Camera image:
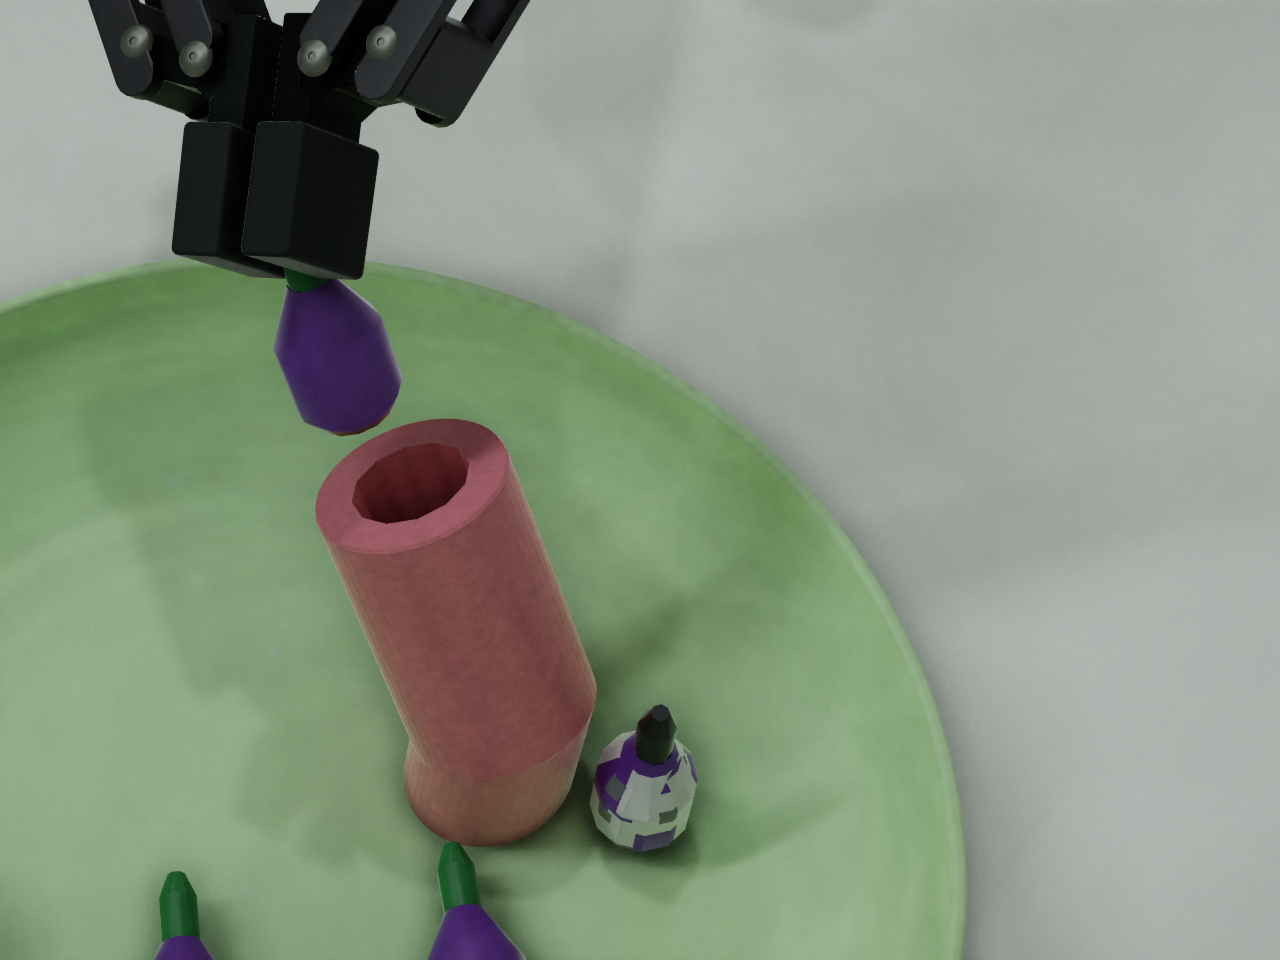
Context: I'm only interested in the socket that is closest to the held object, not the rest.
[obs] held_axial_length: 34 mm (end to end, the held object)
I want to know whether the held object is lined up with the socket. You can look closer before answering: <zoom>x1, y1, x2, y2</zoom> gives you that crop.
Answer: <zoom>170, 260, 540, 630</zoom>
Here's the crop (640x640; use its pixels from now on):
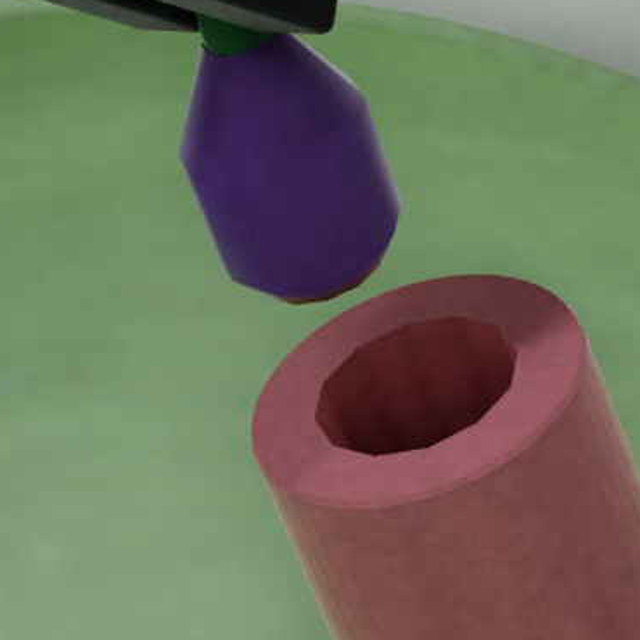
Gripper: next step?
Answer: Tilt the held object's back end 2.1° left, pivoting on its leading end. Move the held object 3.3 mm right and 2.2 mm to the near side. Then guide it straight in.
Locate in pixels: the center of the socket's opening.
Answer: [416, 385]
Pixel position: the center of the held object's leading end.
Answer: [321, 264]
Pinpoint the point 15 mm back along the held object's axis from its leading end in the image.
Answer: [267, 115]
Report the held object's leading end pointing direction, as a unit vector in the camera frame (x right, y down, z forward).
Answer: [0.24, 0.77, 0.59]
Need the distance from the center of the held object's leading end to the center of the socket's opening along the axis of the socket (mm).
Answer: 13.0
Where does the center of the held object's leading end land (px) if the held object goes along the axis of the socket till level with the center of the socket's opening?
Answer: [372, 386]
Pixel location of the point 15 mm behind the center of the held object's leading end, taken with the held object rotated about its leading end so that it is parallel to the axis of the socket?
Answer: [261, 118]
